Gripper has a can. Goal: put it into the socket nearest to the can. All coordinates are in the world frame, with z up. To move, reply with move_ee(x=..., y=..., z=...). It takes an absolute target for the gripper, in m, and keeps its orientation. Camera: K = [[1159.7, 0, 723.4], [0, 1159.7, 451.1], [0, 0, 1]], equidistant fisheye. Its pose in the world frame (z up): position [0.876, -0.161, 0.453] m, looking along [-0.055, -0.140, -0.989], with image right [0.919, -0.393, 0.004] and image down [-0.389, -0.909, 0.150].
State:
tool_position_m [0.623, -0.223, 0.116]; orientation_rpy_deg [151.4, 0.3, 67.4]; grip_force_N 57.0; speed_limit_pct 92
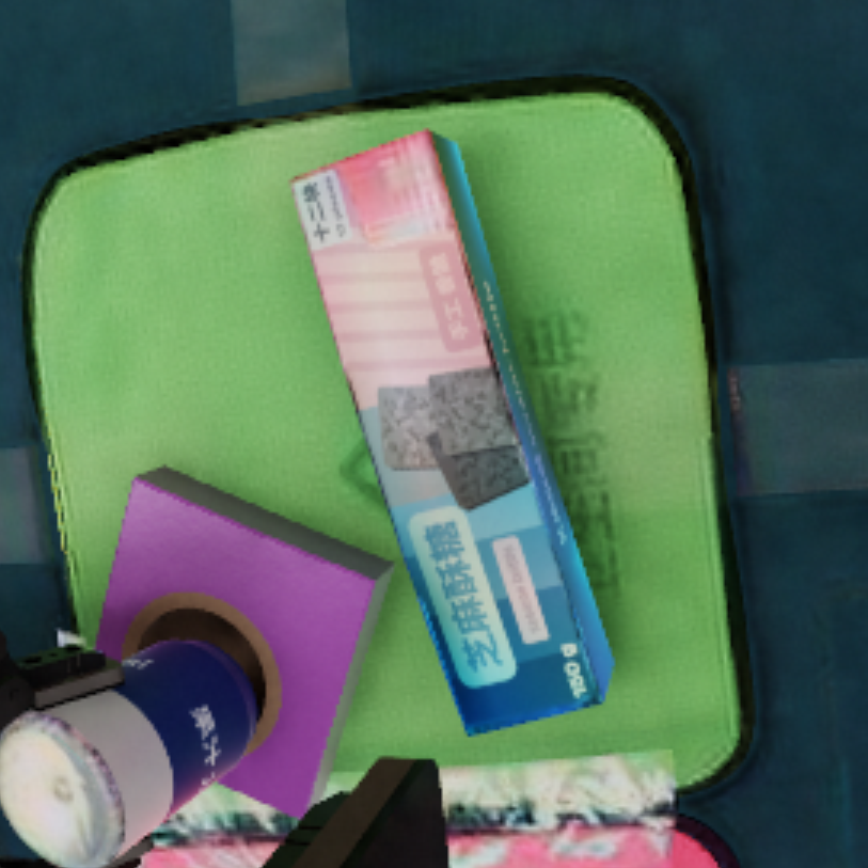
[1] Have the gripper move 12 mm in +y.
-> move_ee(x=0.623, y=-0.211, z=0.116)
